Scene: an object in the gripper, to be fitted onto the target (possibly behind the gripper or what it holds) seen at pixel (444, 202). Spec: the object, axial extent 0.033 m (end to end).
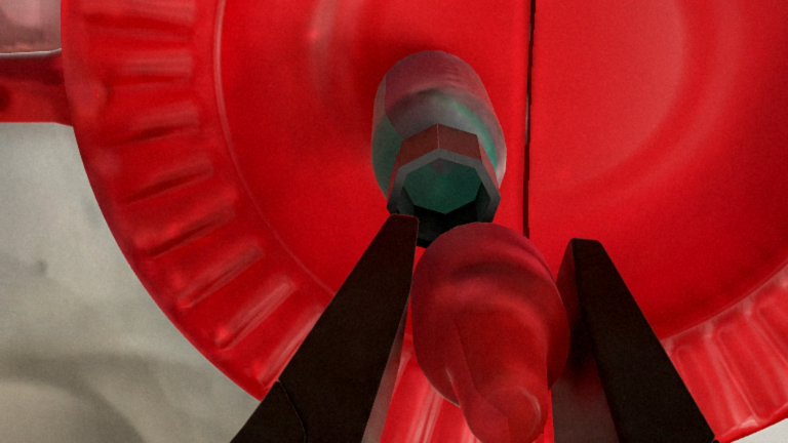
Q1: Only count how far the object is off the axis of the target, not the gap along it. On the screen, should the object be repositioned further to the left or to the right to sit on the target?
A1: It should be repositioned further to the left.
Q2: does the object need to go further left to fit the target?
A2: yes
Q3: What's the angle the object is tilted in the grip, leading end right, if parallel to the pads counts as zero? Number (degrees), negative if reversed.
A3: -1
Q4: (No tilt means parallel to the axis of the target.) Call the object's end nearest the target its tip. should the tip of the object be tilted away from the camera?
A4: no
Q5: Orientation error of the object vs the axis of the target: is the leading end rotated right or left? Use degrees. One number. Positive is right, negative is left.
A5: 0
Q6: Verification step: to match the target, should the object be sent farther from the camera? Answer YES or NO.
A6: NO
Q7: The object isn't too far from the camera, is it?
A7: Yes, it is.
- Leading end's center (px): [481, 291]
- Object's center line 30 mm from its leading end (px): [494, 398]
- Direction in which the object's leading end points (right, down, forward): [0.05, -0.32, 0.95]
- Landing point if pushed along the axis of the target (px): [478, 266]
